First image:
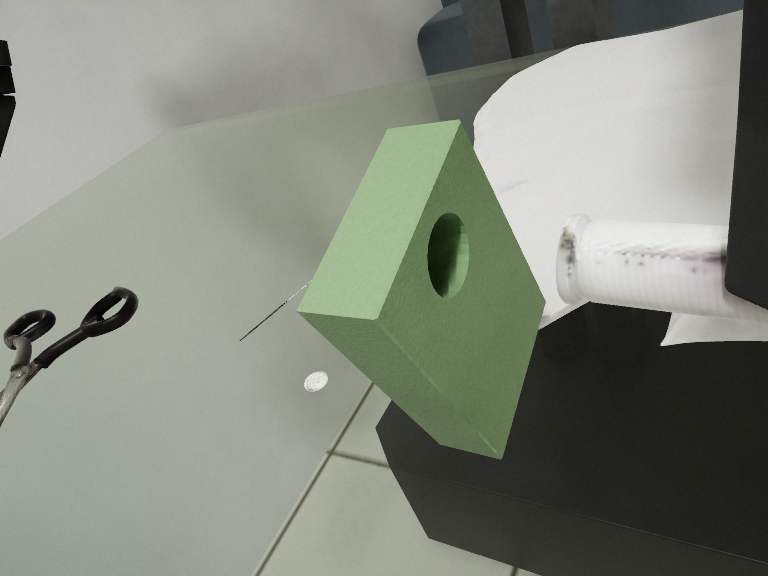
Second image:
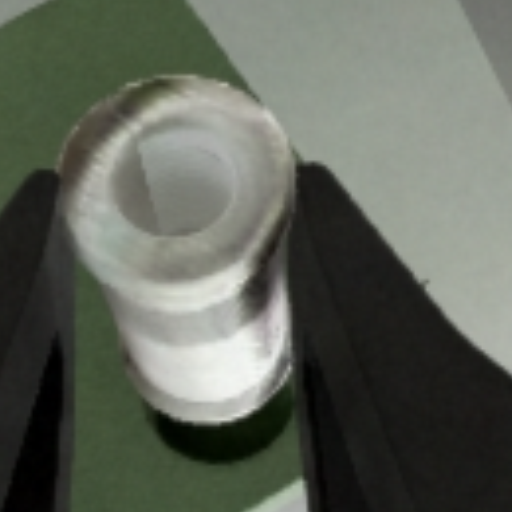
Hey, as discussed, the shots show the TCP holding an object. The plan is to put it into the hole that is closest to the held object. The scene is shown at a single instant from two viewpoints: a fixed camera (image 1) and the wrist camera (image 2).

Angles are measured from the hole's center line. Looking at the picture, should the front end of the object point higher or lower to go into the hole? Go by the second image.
higher
